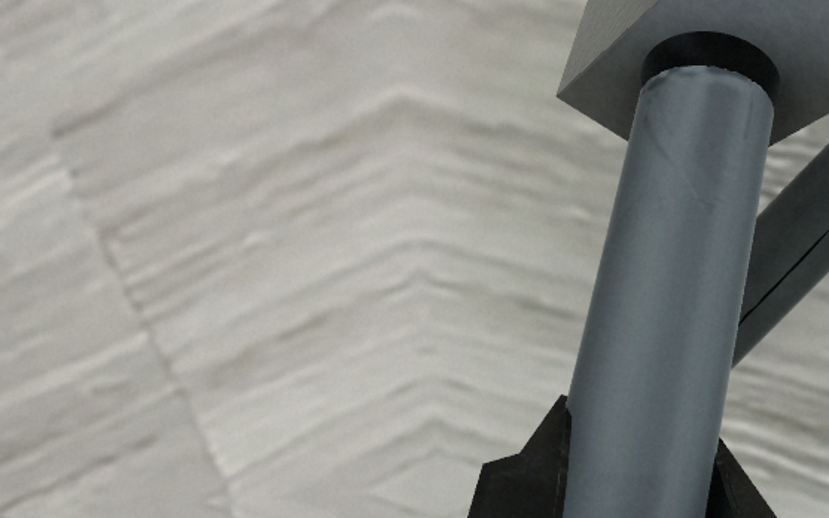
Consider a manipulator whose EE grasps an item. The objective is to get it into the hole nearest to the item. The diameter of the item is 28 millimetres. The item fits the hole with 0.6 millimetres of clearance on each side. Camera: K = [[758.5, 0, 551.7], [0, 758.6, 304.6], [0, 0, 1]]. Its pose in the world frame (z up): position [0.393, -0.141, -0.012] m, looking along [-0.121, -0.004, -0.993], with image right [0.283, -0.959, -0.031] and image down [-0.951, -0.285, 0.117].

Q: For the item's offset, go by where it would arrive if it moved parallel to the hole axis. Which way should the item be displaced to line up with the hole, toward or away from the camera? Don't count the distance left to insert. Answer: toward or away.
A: toward
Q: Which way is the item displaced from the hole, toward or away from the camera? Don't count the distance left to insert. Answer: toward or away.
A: away
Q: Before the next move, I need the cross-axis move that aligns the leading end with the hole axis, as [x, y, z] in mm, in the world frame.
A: [0.8, 0.6, 1.4]
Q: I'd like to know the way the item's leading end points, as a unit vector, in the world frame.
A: [0.90, 0.04, -0.43]
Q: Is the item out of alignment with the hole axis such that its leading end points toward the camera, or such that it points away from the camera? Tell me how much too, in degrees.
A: 5° toward
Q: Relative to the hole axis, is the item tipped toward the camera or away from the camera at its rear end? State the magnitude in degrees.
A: 5° away
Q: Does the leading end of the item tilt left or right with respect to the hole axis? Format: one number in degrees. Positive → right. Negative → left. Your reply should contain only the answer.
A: -1
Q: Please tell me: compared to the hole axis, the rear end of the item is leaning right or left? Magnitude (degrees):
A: 1° right
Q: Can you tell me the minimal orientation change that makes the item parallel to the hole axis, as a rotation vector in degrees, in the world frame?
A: [-1, 5, -2]
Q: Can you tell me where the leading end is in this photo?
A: [705, 107]
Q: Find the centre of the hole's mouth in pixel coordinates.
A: [708, 84]
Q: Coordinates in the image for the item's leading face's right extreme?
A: [772, 119]
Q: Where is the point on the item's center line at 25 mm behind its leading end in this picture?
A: [683, 212]
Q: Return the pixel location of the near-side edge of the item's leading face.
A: [715, 65]
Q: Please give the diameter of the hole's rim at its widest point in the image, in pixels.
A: 141
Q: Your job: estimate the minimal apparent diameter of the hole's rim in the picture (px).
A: 97
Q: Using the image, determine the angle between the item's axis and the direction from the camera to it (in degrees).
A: 55
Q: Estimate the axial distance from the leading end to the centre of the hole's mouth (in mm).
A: 4.8
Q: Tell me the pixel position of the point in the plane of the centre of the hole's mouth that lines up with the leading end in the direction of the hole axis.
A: [709, 90]
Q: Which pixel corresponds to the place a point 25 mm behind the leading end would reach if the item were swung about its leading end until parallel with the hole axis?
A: [682, 206]
